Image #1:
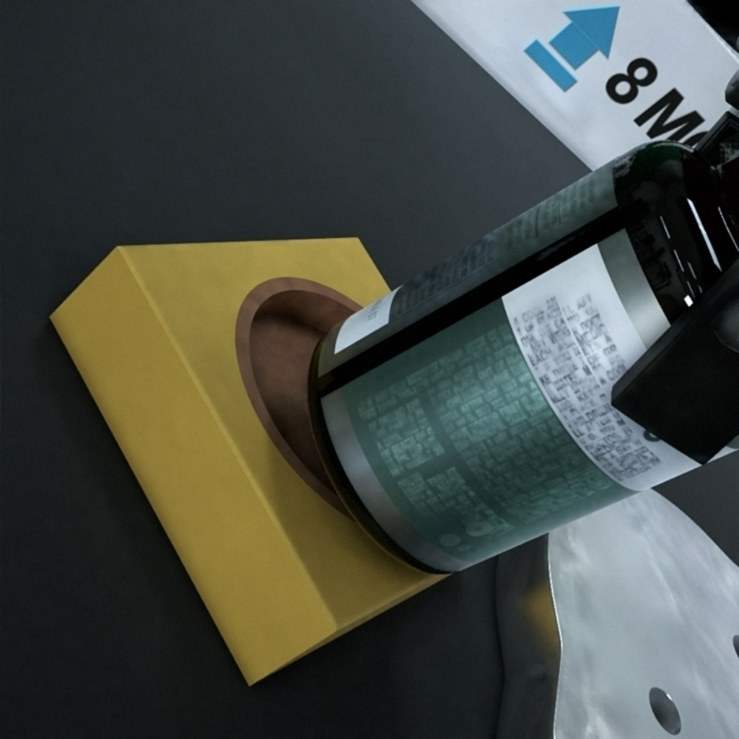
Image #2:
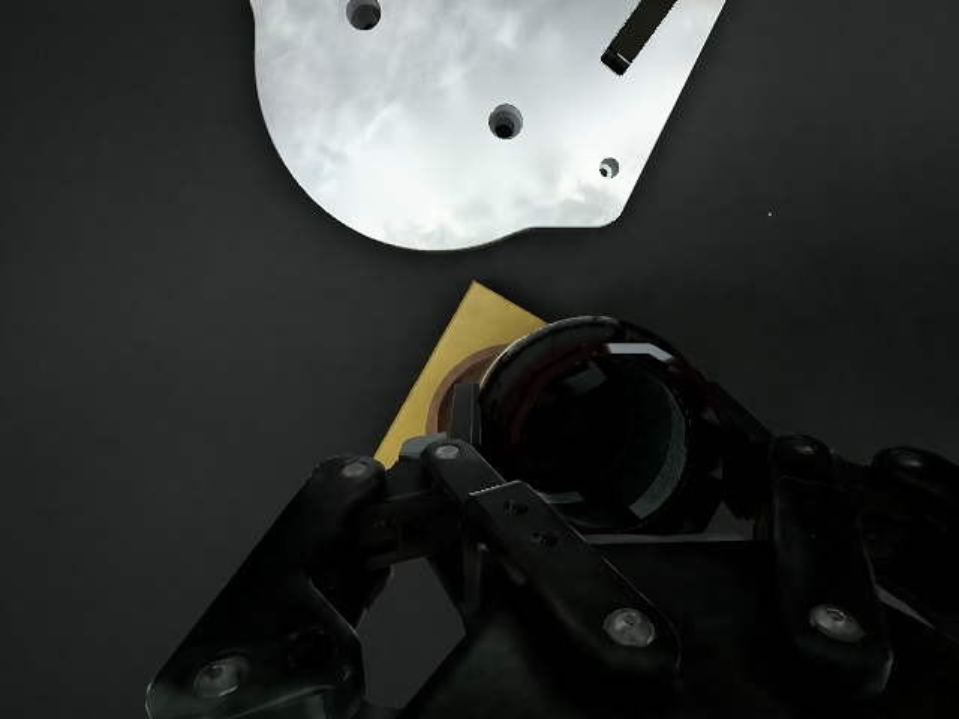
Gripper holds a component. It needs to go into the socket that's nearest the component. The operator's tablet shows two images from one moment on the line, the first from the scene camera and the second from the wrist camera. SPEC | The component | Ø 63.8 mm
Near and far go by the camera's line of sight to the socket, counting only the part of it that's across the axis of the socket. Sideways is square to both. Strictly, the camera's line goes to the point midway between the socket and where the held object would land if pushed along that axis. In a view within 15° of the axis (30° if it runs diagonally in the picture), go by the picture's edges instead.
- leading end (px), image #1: (387, 452)
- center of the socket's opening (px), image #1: (356, 402)
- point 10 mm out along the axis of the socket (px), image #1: (384, 380)
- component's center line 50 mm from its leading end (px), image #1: (568, 359)
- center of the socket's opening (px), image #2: (514, 431)
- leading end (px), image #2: (549, 410)
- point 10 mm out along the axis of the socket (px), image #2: (516, 437)
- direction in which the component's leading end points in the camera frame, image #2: [-0.01, 0.01, 1.00]
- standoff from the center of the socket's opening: 5 mm
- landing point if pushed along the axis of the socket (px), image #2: (547, 407)
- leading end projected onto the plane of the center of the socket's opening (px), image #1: (373, 462)
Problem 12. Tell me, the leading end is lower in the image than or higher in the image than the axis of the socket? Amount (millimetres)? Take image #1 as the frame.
lower, 14 mm
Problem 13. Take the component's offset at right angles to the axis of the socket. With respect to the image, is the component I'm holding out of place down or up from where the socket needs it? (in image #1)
down
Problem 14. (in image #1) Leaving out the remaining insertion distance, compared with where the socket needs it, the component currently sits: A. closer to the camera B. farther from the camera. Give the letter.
A
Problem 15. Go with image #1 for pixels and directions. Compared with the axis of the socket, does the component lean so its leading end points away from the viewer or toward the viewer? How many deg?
toward, 3 deg
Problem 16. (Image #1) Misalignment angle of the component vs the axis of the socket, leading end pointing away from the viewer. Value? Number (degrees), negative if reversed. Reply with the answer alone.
-3
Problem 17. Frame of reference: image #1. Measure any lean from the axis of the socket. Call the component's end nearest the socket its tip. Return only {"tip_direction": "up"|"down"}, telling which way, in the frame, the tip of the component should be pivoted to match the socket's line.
{"tip_direction": "down"}
